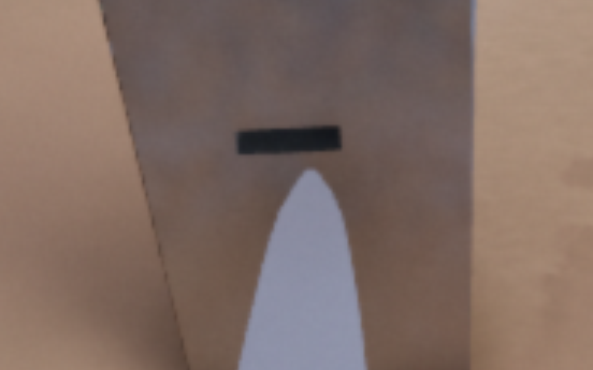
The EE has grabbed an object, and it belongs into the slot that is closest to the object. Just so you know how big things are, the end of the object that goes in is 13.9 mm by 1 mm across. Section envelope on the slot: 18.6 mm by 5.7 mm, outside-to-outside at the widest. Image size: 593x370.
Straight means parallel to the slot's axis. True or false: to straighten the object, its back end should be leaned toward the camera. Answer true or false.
true
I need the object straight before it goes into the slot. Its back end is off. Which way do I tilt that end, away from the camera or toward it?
Toward the camera.
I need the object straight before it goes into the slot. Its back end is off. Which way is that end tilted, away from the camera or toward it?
Away from the camera.
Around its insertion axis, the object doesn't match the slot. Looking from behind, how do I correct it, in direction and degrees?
Counter-clockwise by 11.5°
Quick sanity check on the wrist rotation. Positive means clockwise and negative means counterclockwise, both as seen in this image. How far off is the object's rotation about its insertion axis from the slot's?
11.5°
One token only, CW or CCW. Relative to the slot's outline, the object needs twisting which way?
CCW
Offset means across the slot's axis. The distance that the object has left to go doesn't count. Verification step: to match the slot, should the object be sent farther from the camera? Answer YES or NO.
YES
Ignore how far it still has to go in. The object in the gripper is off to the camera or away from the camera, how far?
To the camera, 5.7 mm.
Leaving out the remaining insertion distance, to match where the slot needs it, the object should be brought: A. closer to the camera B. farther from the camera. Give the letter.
B
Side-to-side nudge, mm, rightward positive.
-4.2 mm
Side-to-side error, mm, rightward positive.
4.2 mm
